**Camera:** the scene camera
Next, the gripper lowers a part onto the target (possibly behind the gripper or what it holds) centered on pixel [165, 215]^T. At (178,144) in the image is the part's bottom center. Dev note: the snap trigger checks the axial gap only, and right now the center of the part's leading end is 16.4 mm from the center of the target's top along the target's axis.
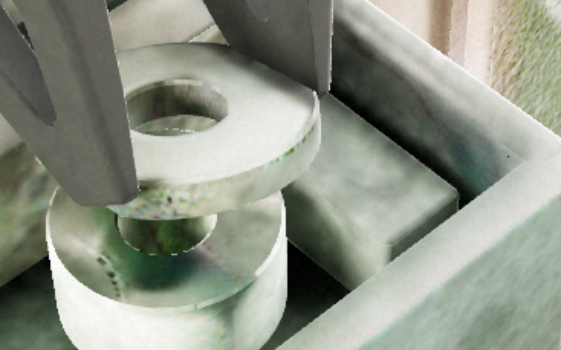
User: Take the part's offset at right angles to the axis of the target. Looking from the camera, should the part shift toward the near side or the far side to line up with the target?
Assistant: Near side
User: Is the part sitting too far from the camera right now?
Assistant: Yes
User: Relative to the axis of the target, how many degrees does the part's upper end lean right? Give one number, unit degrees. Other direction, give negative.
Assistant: -1
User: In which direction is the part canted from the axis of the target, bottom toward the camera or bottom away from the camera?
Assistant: Toward
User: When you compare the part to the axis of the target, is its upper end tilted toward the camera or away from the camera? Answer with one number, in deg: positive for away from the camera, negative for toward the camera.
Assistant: 17
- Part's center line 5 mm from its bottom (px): (175,117)
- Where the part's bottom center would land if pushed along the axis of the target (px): (183,211)
